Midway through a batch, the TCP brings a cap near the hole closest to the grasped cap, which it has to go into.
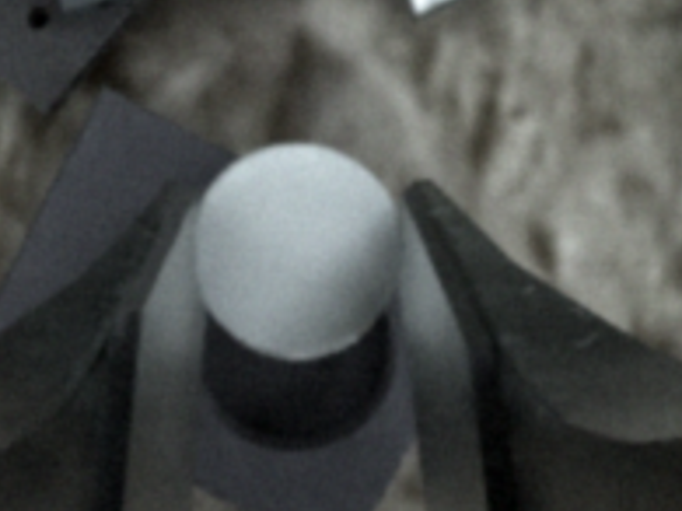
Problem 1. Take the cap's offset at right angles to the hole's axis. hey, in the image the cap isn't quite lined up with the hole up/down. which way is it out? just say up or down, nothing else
up
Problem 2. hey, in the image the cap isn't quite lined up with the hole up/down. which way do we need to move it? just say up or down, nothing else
down
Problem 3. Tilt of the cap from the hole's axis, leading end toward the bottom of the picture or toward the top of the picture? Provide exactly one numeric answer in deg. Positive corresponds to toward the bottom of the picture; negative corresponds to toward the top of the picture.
11.8
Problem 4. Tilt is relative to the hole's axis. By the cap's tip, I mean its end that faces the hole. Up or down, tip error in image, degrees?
Down 11.8°
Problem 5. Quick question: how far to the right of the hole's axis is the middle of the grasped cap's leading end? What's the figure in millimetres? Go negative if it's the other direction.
0.3
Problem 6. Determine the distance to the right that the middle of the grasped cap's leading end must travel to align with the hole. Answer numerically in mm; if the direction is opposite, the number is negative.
-0.3
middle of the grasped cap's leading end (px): (297, 261)
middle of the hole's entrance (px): (294, 351)
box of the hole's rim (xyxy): [191, 250, 396, 450]
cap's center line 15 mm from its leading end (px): (296, 246)
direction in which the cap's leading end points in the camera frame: [0.03, 0.30, 0.95]
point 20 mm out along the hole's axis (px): (297, 373)
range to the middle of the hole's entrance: 16.2 cm
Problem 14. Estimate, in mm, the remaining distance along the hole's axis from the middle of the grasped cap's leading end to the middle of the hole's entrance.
Hard to tell when looking along the axis: about 0 to 13 mm. A side view would settle it.
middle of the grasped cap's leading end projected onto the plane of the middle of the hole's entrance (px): (296, 259)
